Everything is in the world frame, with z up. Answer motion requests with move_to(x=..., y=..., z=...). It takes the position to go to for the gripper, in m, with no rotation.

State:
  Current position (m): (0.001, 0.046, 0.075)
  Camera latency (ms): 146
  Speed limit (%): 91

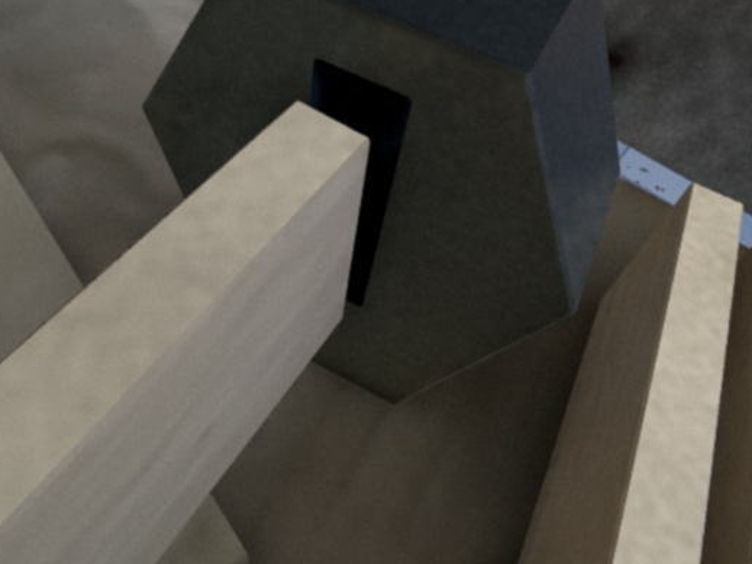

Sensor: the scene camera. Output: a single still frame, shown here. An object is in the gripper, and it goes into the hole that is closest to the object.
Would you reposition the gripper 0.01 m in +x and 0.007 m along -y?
move_to(x=0.011, y=0.039, z=0.075)
